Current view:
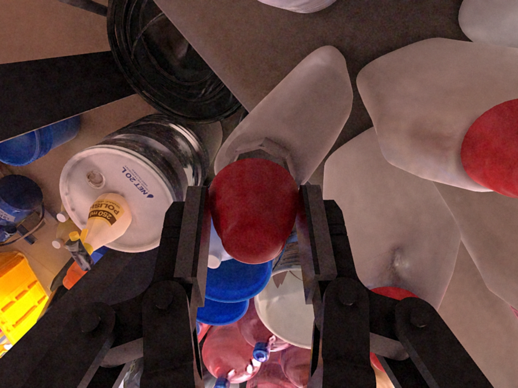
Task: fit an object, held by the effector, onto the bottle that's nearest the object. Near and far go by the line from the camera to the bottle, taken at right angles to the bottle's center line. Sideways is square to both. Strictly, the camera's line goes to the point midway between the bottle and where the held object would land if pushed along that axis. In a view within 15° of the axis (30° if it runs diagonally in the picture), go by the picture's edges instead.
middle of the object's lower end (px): (253, 198)
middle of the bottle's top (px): (257, 178)
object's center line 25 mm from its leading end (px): (253, 236)
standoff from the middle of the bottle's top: 0.82 cm
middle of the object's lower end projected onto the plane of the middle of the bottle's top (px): (257, 189)
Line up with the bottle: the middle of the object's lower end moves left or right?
left
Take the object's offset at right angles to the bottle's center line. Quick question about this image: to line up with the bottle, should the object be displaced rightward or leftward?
It should be displaced leftward.
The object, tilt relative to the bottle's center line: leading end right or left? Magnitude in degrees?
left, 12°
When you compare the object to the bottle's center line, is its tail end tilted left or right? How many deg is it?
right, 12°
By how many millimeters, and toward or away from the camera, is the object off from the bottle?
4.4 mm away from the camera.
